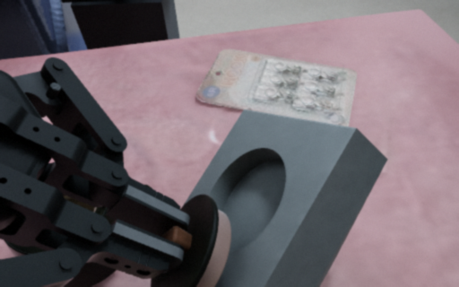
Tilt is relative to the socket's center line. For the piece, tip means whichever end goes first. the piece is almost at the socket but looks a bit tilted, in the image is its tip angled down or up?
its tip is angled up.

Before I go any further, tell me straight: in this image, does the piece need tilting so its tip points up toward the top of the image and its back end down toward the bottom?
No

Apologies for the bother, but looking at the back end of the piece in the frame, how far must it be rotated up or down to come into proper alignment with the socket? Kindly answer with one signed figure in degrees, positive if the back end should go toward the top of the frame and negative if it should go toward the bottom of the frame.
+4°

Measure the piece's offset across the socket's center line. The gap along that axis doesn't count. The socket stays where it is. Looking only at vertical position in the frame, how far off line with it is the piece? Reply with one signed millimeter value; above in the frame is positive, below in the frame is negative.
-38.2 mm

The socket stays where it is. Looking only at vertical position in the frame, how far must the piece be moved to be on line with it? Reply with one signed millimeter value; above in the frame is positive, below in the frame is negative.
+38.2 mm

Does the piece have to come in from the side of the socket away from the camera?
No

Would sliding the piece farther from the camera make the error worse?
No

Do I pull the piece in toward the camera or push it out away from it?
Push it out away from the camera, 5.5 mm.

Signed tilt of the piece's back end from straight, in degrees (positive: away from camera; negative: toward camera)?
+7°
